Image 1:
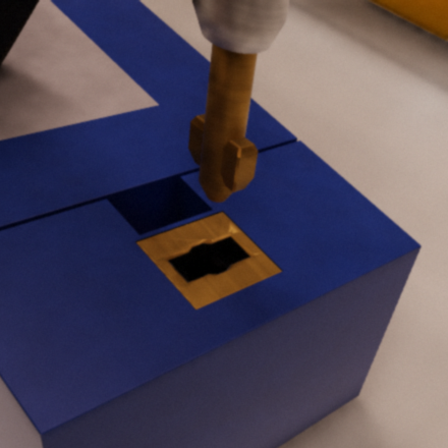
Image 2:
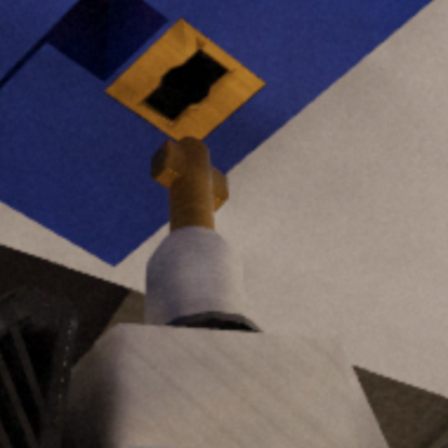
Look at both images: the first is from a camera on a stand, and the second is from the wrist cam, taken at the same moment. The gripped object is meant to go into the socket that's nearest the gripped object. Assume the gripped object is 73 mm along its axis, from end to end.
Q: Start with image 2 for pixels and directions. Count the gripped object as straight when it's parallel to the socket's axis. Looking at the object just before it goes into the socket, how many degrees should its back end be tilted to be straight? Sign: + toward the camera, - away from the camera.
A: -5°

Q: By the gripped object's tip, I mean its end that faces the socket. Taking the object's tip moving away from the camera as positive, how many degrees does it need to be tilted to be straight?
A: -5°
